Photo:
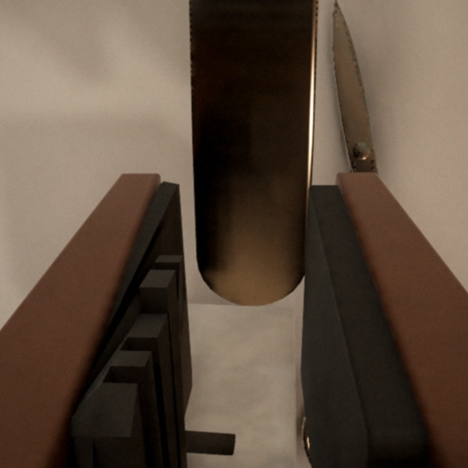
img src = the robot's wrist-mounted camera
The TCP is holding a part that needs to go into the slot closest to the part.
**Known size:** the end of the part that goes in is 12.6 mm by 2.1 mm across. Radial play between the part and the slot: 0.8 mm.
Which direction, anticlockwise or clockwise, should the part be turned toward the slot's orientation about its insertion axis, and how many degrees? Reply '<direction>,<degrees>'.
clockwise,2
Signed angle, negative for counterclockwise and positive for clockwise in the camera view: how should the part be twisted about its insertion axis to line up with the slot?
2°
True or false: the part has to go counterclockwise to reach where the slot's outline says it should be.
False.
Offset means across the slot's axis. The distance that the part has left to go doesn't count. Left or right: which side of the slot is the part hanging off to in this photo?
right
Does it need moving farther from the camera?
No.
